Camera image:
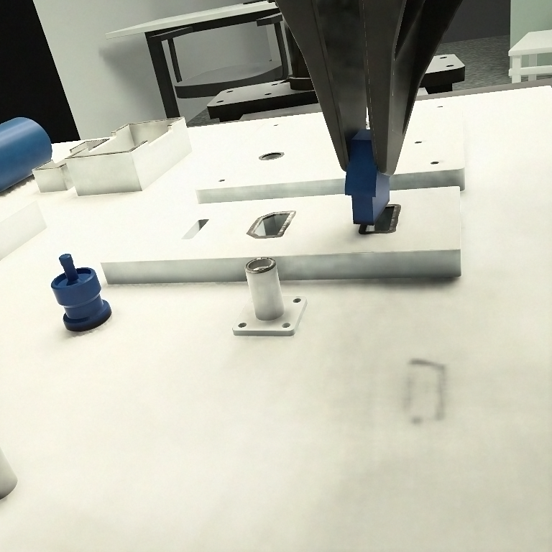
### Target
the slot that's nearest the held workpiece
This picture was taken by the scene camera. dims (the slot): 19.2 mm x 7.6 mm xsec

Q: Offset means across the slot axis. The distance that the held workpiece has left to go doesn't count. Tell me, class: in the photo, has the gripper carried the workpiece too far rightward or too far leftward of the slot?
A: It has carried it too far leftward.

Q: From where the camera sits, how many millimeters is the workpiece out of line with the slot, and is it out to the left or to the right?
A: 2.4 mm, to the left

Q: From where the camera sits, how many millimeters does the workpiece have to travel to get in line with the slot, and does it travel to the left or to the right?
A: 2.4 mm, to the right

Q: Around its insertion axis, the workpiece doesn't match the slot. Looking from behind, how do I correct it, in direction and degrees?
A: Counter-clockwise by 10.4°

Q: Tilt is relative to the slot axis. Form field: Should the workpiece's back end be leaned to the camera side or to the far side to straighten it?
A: The back end should be leaned 3.4° to the far side.

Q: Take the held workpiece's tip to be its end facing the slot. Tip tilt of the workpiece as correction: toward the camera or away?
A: As correction, the tip should be tilted 3.4° toward the camera.

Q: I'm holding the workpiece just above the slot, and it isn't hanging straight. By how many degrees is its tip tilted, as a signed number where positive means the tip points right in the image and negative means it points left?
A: -3.0°

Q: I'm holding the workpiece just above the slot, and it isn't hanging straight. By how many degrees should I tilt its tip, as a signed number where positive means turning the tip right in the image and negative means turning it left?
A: 3.0°

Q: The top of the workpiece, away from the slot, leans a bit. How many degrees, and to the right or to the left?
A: 3.0° to the right
